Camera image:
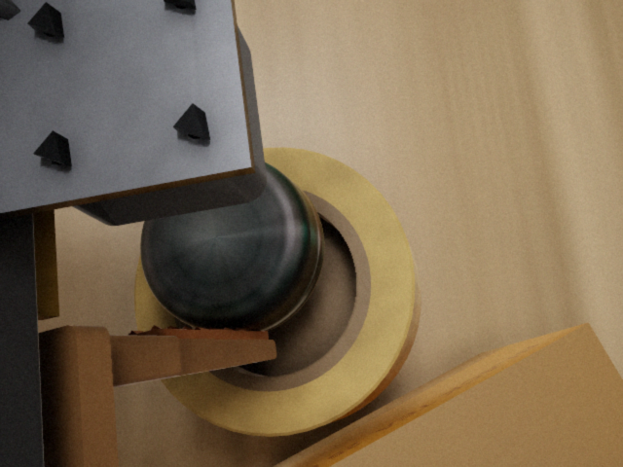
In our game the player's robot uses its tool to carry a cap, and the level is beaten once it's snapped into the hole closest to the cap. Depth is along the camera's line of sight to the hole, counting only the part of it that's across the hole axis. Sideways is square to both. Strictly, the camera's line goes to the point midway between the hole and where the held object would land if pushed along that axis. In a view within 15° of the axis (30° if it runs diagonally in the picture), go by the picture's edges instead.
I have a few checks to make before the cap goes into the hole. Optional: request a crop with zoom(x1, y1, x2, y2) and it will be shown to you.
zoom(160, 30, 540, 410)
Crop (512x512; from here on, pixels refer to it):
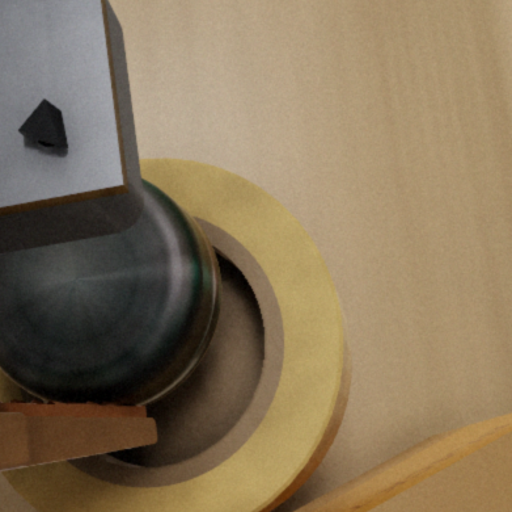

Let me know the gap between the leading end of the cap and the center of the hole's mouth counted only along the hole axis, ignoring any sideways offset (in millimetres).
4.9 mm

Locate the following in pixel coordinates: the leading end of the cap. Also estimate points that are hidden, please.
[112, 298]

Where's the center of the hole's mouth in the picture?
[146, 345]

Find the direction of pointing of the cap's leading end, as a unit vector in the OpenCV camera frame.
[0.28, 0.20, 0.94]

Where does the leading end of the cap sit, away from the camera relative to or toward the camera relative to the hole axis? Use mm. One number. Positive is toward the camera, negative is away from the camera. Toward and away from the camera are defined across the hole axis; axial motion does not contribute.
-8.2

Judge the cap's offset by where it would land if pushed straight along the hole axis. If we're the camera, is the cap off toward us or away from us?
away from us

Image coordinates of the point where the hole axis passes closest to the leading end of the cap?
[138, 341]

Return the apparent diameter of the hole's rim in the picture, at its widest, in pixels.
242 px

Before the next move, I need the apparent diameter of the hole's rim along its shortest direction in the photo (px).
229 px

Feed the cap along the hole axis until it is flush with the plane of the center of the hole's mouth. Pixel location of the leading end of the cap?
[120, 302]

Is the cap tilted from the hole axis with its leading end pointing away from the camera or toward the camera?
toward

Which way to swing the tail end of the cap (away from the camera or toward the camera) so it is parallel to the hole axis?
toward

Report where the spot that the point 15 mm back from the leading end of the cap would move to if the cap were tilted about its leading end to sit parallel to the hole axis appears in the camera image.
[85, 282]
